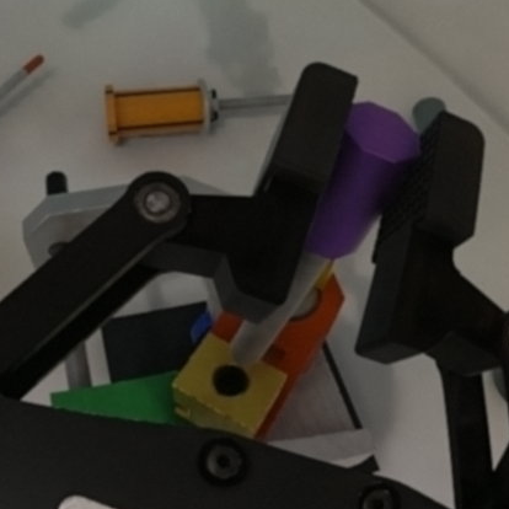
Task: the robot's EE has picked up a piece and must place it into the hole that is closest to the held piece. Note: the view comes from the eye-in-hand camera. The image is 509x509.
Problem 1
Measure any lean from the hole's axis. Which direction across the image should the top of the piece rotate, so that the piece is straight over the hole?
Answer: Left
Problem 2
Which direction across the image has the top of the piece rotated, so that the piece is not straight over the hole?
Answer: Right
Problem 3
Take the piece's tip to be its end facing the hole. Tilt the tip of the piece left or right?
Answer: Right
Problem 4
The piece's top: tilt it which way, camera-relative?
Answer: Toward the camera.
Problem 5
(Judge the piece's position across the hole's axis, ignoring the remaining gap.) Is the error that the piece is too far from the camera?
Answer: Yes
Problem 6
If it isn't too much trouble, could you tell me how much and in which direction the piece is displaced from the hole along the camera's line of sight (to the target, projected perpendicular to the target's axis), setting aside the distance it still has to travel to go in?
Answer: 4 mm away from the camera
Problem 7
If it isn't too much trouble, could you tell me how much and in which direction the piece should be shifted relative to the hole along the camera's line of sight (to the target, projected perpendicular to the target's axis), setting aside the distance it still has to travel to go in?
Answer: 4 mm toward the camera
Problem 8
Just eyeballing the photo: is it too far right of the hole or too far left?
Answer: It's too far right.
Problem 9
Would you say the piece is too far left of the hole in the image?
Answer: No
